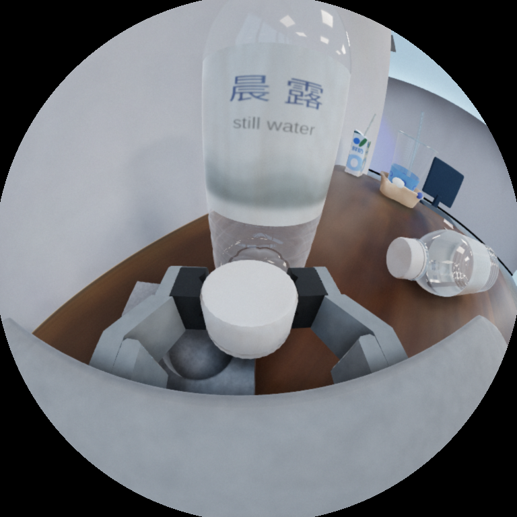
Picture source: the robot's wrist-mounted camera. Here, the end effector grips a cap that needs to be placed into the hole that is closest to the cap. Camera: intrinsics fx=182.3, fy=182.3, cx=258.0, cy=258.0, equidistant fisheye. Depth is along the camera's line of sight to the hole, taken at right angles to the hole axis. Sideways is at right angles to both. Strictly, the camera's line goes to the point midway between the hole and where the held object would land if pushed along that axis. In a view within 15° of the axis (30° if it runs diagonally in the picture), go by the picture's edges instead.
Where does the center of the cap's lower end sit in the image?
(248, 321)
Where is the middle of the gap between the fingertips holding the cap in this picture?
(247, 278)
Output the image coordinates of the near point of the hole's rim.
(206, 379)
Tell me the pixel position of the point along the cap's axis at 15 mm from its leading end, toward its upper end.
(249, 294)
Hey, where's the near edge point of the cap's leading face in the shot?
(265, 356)
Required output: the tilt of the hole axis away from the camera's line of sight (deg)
24°
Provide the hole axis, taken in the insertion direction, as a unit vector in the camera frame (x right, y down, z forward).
[-0.06, 0.71, 0.70]
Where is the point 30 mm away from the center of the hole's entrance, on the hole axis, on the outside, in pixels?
(172, 303)
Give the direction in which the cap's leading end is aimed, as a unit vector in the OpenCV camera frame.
[-0.05, 0.82, 0.57]
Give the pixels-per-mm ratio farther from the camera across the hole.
2.2
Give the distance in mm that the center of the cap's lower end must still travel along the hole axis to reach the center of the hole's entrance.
9.3 mm
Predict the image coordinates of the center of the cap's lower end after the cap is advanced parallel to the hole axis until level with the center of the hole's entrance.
(248, 331)
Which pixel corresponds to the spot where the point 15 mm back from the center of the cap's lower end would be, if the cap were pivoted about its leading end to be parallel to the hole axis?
(249, 300)
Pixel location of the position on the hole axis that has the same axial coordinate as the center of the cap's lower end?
(190, 333)
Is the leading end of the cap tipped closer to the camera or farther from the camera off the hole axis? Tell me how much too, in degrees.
Closer, 9°
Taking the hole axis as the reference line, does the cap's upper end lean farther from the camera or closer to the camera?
Farther
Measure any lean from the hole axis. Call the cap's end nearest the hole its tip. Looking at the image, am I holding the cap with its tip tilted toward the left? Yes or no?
Yes
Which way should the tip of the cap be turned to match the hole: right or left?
Right
